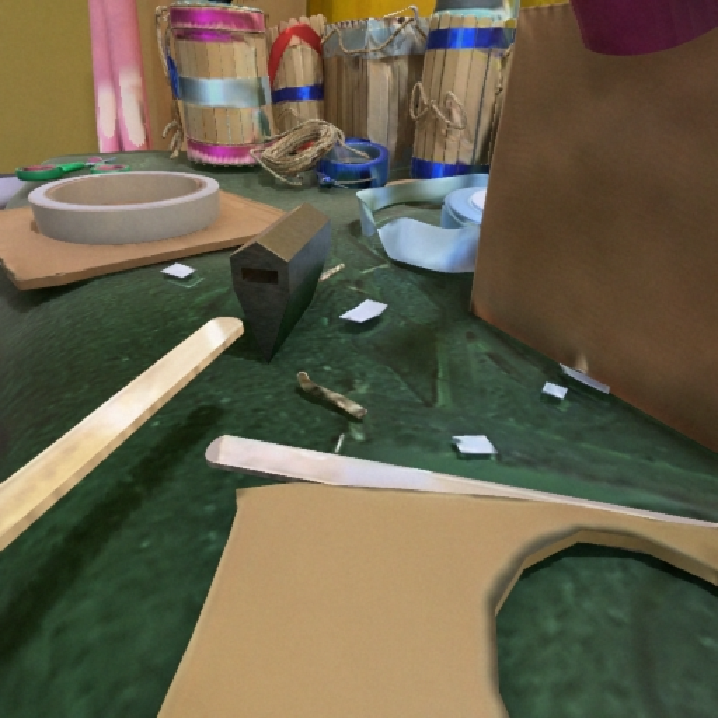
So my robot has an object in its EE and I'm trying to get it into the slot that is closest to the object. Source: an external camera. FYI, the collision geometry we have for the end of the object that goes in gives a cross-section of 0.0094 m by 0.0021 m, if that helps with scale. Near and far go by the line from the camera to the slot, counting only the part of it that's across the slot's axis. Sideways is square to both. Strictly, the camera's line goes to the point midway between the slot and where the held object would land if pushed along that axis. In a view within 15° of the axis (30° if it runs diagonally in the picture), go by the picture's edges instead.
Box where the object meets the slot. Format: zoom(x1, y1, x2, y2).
zoom(160, 160, 410, 410)
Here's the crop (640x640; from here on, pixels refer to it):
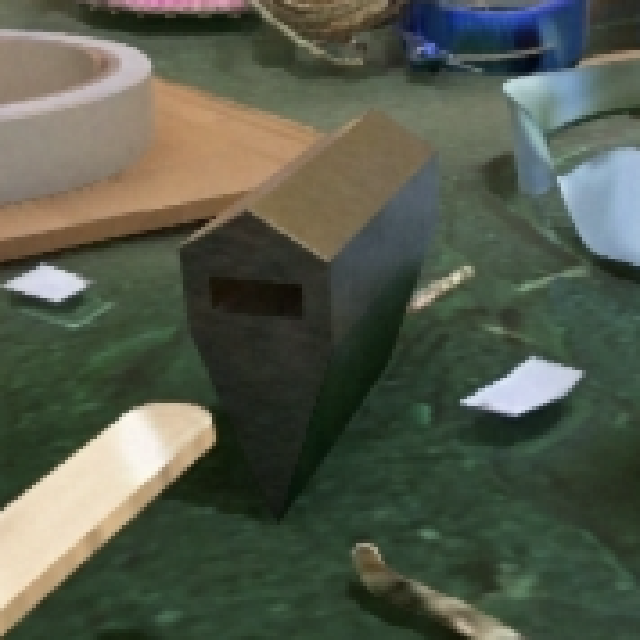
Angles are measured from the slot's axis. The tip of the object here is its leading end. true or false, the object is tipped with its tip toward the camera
true
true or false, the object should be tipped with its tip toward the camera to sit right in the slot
false
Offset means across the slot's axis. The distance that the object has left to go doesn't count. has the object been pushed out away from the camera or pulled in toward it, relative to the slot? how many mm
pulled in toward the camera, 4.1 mm
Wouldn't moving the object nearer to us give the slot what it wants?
No
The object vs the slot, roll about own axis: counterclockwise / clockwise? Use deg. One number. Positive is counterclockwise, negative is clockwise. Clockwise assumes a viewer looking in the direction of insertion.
+2.4
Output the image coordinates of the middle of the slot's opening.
(256, 298)
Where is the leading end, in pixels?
(188, 413)
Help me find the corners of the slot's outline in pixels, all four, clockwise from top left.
(207, 275), (301, 285), (304, 320), (212, 310)
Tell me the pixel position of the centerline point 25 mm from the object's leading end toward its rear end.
(13, 556)
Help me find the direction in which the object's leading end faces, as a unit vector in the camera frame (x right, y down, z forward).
[0.35, -0.52, 0.77]
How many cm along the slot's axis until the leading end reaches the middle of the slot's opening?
3.06 cm
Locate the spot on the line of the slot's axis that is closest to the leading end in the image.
(137, 412)
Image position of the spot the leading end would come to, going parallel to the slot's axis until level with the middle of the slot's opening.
(298, 298)
